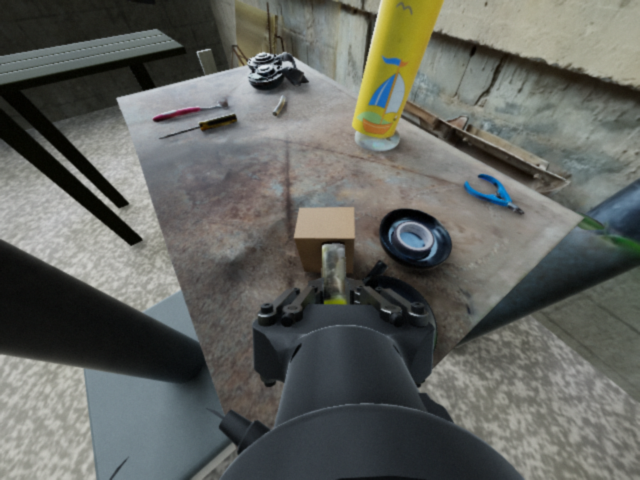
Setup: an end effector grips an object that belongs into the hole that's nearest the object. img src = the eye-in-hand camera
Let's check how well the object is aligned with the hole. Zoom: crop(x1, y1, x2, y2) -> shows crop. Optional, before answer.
crop(280, 230, 380, 330)
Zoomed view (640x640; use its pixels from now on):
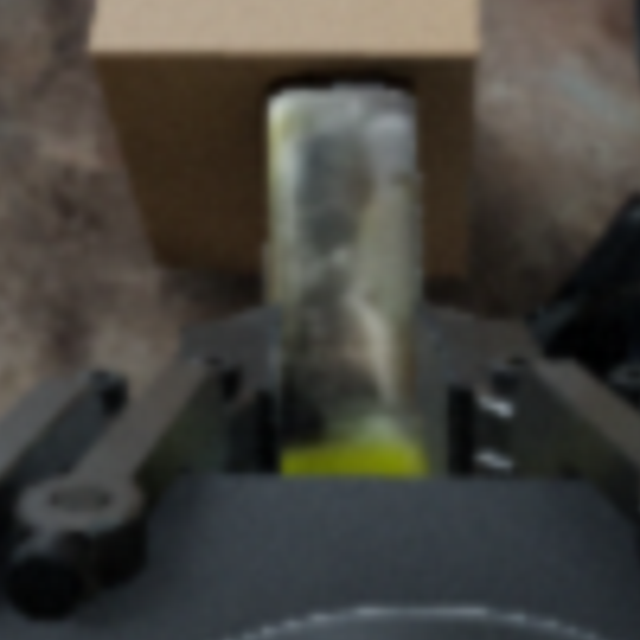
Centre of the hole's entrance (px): [340, 96]
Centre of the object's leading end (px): [339, 101]
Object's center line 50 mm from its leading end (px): [349, 385]
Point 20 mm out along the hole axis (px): [334, 194]
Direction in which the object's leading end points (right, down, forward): [0.00, -0.85, 0.52]
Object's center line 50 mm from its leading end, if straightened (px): [324, 373]
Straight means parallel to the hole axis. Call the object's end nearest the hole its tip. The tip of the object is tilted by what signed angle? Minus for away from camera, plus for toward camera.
+5°
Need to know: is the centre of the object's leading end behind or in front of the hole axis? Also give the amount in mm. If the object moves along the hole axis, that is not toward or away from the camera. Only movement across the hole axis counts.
In front, 4 mm
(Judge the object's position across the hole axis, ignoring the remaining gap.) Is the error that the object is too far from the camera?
No
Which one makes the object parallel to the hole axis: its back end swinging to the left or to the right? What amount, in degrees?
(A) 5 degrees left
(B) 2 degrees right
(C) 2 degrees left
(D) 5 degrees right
A
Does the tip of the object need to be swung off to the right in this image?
Yes.
